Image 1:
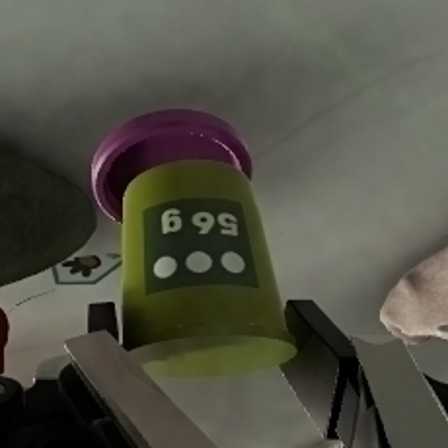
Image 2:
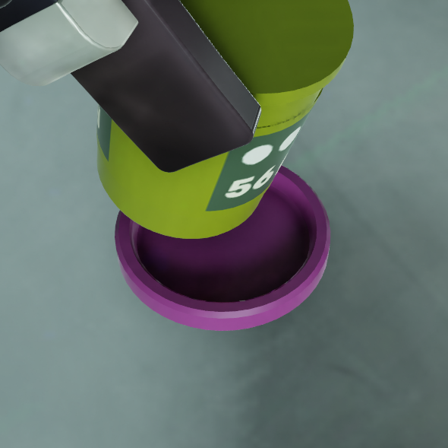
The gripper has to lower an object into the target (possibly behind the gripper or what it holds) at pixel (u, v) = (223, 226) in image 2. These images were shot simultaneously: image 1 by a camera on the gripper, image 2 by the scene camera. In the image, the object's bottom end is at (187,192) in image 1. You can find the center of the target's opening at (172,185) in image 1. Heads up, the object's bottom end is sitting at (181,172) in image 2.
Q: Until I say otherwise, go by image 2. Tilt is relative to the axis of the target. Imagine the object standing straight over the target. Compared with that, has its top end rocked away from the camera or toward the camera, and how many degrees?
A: Toward the camera, 4 degrees.

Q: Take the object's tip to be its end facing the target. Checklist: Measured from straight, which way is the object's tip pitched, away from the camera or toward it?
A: The tip is pitched 4° away from the camera.

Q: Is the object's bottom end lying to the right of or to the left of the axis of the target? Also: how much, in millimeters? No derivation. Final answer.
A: left, 9.1 mm

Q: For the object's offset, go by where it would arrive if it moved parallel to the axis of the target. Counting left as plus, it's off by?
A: 9.1 mm

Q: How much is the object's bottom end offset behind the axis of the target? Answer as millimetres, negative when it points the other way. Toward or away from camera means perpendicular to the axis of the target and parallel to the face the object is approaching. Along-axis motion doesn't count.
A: 5.7
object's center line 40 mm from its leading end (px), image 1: (196,325)
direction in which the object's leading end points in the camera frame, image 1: [-0.03, -0.95, 0.31]
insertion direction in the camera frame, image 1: [-0.03, -0.86, 0.52]
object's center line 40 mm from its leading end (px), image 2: (217,40)
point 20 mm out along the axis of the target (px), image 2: (222,167)
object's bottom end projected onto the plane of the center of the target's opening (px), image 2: (183,208)
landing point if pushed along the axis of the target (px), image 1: (183,161)

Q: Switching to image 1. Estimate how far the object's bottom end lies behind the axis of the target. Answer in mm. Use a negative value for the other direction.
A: -9.9

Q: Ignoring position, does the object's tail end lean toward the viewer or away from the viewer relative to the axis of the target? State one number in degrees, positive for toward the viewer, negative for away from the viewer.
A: -13

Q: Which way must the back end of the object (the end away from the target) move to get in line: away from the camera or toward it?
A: Toward it
